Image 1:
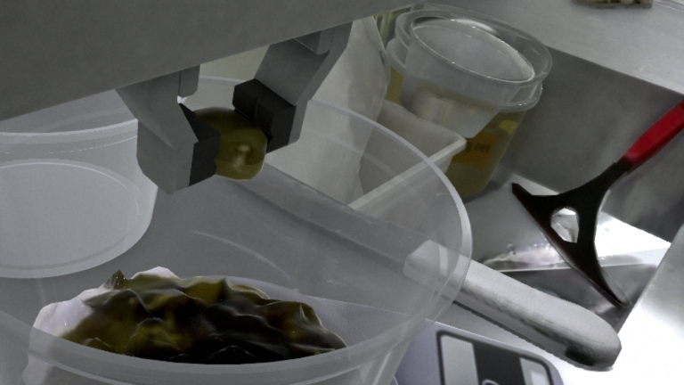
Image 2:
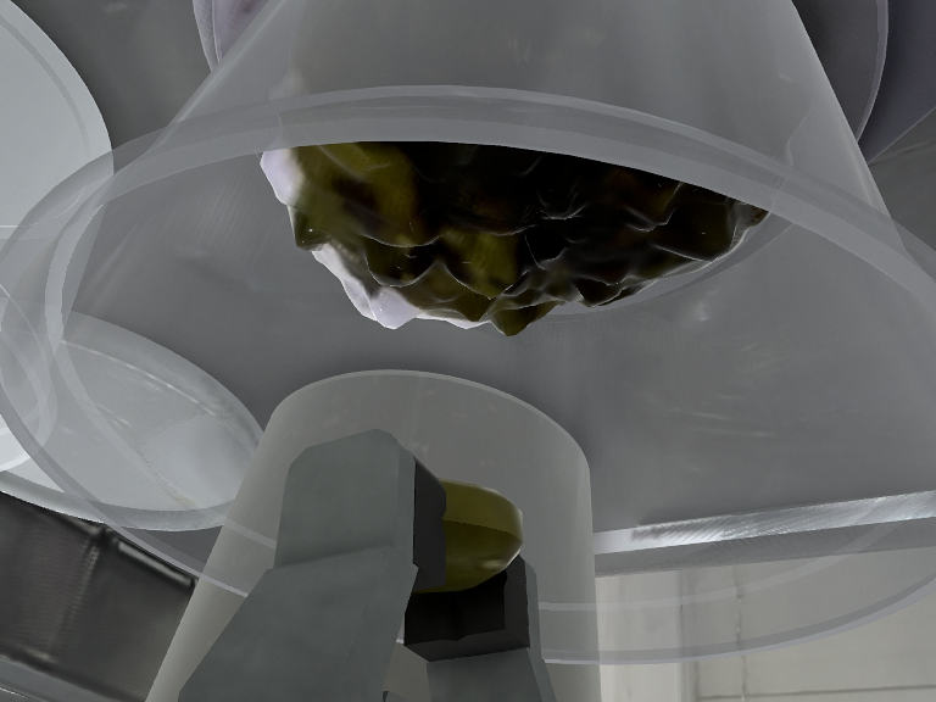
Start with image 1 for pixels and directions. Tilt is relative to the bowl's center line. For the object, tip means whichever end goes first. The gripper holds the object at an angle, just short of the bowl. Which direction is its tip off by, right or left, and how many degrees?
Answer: Left, 1.6 degrees
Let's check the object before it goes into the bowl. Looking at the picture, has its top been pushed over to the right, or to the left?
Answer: Right
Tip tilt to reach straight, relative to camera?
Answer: 7.4° toward the camera.
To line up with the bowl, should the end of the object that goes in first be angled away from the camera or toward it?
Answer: toward
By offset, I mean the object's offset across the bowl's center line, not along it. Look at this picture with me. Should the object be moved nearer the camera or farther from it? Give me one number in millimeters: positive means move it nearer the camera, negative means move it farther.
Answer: +8 mm
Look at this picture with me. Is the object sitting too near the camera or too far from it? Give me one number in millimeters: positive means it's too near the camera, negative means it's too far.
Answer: -8 mm
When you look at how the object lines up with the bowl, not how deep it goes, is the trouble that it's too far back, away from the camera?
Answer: Yes
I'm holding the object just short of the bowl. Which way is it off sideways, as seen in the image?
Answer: Right.
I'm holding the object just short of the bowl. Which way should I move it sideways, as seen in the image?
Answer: Left.
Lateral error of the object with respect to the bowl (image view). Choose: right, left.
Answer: Right
